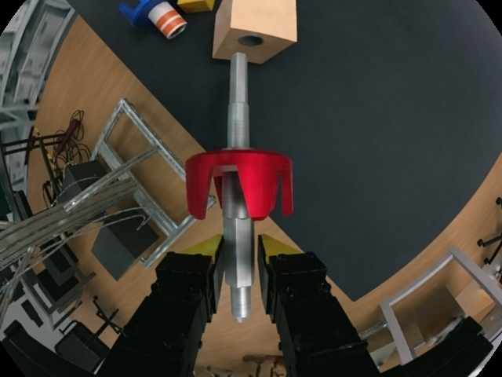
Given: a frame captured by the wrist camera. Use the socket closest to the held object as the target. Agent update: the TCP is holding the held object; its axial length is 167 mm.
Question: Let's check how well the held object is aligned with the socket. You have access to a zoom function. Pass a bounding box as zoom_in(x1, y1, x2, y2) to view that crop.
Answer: zoom_in(170, 20, 280, 130)
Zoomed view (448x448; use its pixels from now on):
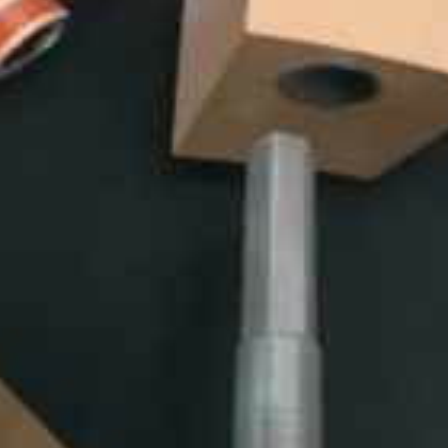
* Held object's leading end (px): (281, 148)
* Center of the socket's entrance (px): (329, 86)
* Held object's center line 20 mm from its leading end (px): (279, 247)
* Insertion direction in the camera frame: [0.03, -0.96, -0.27]
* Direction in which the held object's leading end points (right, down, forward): [-0.01, -1.00, 0.02]
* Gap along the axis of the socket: 11.9 mm
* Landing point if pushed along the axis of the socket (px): (284, 86)
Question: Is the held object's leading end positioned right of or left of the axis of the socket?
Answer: Left
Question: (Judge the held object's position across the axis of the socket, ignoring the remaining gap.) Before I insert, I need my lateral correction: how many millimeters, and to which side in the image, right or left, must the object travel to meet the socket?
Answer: 7.3 mm, right
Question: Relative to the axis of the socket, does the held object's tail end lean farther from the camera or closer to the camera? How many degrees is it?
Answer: 17 deg closer
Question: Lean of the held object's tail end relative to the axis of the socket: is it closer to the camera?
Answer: Yes
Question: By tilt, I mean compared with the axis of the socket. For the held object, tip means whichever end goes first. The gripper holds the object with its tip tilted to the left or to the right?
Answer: The tip is tilted to the left.
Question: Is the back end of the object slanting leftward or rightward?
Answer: It slants rightward.
